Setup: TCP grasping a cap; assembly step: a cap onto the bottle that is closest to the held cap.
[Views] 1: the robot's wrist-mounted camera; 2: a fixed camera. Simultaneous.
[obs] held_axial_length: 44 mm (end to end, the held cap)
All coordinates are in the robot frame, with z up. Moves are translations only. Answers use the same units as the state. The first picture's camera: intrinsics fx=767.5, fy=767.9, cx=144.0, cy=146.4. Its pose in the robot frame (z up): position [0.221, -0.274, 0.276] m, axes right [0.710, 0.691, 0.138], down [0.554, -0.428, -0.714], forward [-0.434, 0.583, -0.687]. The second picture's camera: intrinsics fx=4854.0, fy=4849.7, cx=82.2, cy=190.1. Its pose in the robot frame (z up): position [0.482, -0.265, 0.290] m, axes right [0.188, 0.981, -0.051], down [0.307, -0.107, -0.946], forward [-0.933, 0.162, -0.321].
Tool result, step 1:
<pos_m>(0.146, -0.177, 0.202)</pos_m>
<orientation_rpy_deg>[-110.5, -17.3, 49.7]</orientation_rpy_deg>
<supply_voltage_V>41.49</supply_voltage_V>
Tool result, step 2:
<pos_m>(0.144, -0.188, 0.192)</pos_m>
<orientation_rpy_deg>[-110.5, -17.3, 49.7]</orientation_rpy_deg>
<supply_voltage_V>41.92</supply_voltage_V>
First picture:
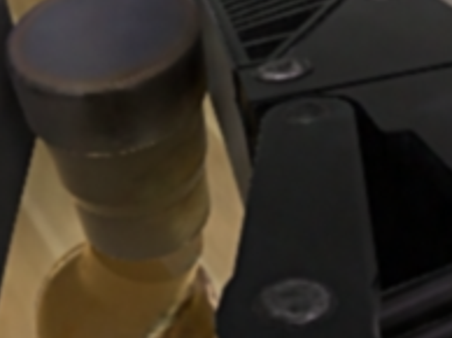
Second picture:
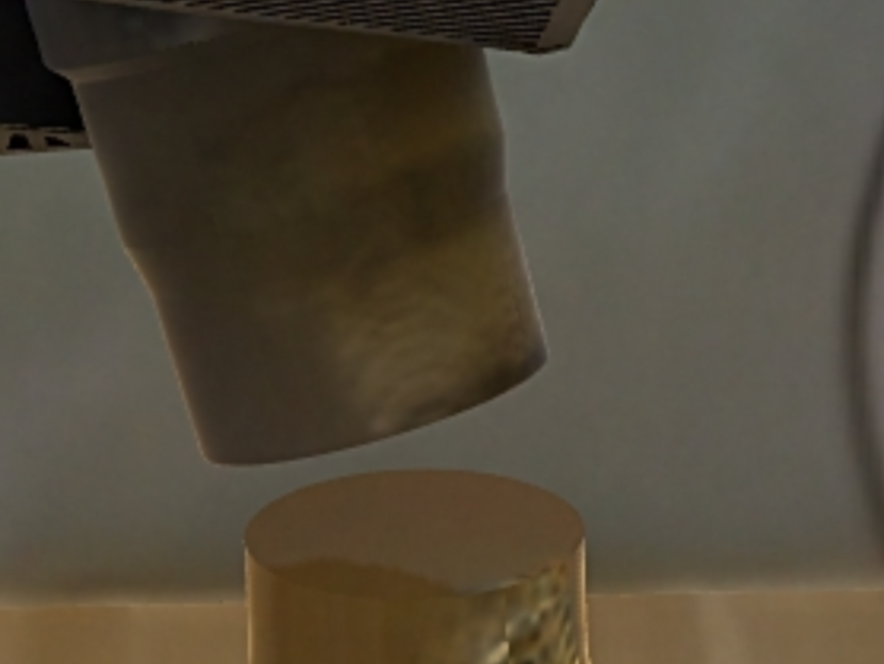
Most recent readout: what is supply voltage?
41.92 V

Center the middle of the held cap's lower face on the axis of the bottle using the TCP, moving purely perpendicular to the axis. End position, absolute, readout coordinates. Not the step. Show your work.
Now at (0.144, -0.188, 0.192)
Move by (0.000, 0.003, 0.000)
x: 0.144 + 0.000 = 0.144
y: -0.188 + 0.003 = -0.185
z: 0.192 + 0.000 = 0.192
Answer: (0.144, -0.185, 0.192)
